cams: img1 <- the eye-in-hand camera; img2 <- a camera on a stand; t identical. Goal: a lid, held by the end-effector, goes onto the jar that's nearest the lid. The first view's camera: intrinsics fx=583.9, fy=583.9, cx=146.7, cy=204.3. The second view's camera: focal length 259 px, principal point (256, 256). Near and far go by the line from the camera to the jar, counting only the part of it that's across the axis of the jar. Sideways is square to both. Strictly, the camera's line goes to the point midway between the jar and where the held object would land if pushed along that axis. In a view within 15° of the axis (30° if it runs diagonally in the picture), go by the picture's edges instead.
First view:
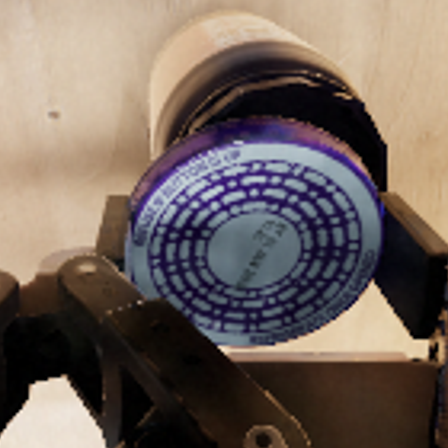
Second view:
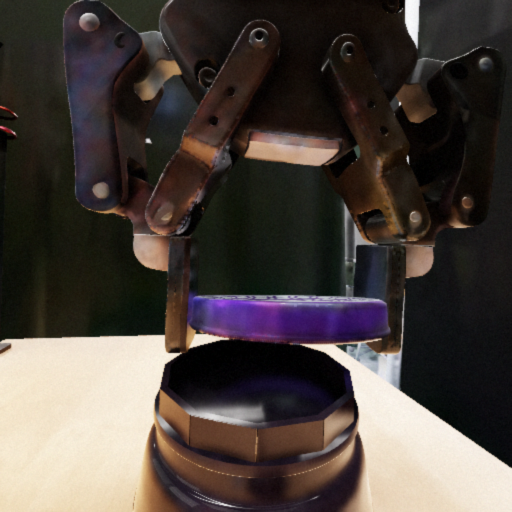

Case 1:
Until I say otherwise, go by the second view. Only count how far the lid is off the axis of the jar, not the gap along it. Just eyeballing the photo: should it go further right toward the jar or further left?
It should go further left.

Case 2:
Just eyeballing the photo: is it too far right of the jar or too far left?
It's too far right.

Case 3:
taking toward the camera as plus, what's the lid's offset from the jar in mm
-9.3 mm

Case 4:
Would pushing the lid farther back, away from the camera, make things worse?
Yes

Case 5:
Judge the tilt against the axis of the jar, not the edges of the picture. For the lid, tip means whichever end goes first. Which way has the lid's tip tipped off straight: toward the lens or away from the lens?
Toward the lens, by 7°.

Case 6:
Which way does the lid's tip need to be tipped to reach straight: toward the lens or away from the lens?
Away from the lens, by 7°.
